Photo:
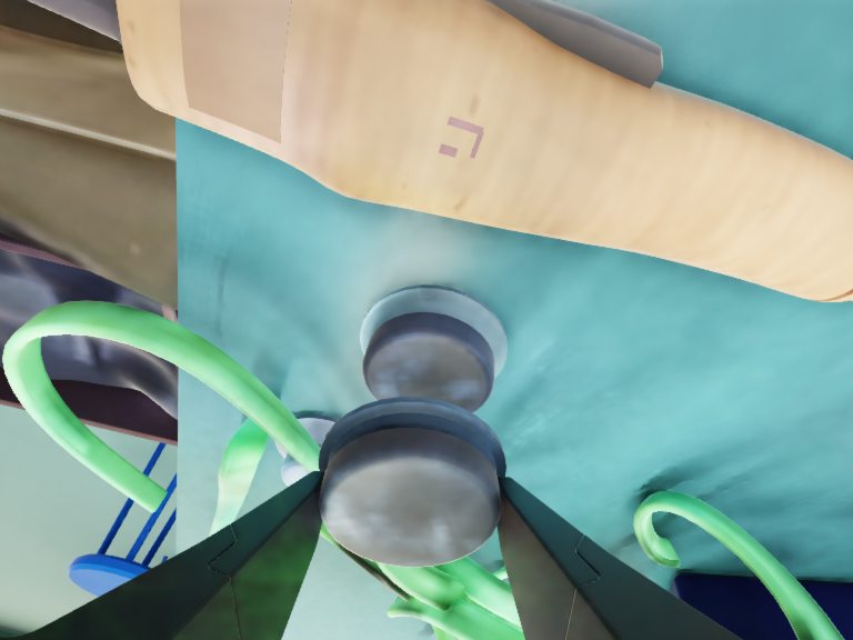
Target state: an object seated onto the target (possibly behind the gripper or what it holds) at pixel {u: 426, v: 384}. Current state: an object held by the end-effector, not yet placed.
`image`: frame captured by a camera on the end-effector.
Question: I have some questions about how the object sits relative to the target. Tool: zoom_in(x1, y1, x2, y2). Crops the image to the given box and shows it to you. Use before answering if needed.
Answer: zoom_in(290, 270, 580, 560)
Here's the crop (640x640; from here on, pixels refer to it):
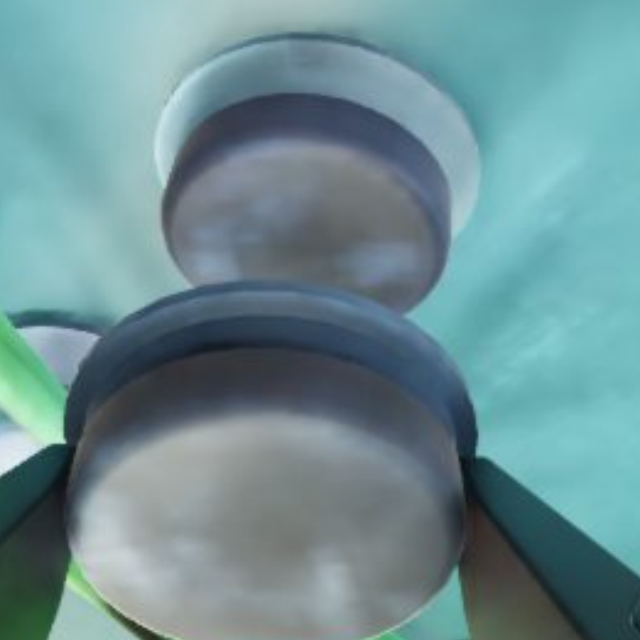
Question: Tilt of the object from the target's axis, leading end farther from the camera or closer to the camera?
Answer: Farther
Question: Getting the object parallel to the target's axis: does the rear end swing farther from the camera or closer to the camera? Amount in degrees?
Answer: 8° farther
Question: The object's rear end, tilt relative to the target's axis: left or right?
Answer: Right
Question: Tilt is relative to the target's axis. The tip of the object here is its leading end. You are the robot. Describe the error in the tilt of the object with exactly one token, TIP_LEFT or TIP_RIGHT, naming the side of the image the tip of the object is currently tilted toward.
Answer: TIP_LEFT
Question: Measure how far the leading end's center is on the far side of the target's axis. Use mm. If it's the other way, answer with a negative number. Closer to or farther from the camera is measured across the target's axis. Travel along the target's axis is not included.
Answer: 4
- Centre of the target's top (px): x=300, y=251
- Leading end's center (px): x=271, y=429
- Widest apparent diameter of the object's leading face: 407 px
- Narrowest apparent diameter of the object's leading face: 276 px
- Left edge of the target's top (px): x=159, y=226
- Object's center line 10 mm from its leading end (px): x=267, y=491
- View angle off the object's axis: 50°
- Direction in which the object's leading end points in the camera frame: [0.02, -0.53, 0.85]
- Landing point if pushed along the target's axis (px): x=298, y=270
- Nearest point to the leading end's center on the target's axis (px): x=272, y=411
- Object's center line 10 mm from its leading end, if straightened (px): x=259, y=497
